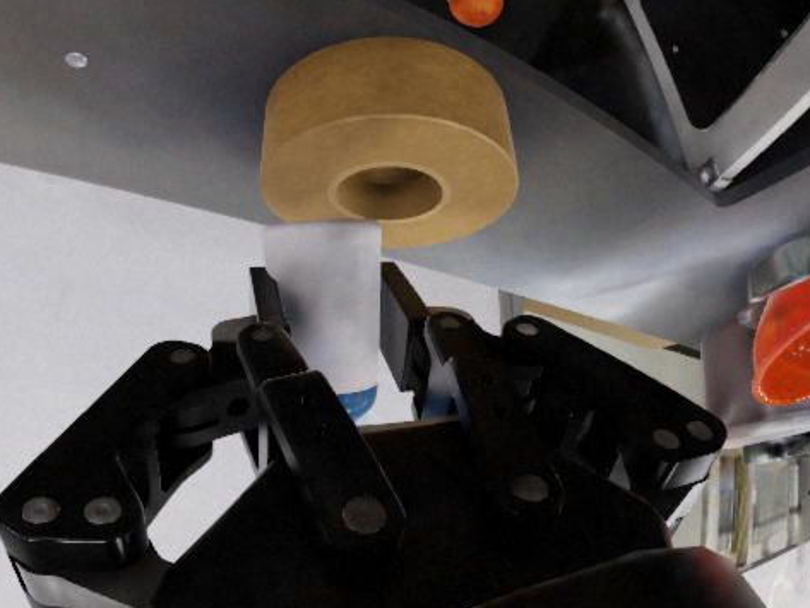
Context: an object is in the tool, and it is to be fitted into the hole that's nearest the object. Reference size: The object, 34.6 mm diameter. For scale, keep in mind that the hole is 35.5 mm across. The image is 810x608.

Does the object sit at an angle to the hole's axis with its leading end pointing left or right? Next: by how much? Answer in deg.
Left, 5°
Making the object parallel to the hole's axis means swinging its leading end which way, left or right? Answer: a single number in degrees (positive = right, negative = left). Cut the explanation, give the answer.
5
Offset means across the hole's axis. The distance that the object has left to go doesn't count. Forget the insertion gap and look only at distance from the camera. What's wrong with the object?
Too close to the camera.
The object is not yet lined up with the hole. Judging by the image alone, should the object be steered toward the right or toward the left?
Toward the right
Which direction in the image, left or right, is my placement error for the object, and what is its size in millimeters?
Left, 21.1 mm
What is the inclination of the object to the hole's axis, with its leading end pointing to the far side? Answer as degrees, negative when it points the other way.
-22
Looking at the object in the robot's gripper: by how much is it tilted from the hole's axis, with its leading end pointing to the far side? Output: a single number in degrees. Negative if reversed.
-22
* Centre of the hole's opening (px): (389, 195)
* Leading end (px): (320, 224)
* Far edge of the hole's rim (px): (386, 220)
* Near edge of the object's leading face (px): (318, 218)
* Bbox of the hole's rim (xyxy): [335, 166, 442, 220]
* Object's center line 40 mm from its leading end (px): (327, 363)
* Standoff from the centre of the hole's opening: 19.7 mm
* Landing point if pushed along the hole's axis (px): (322, 165)
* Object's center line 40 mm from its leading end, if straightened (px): (312, 361)
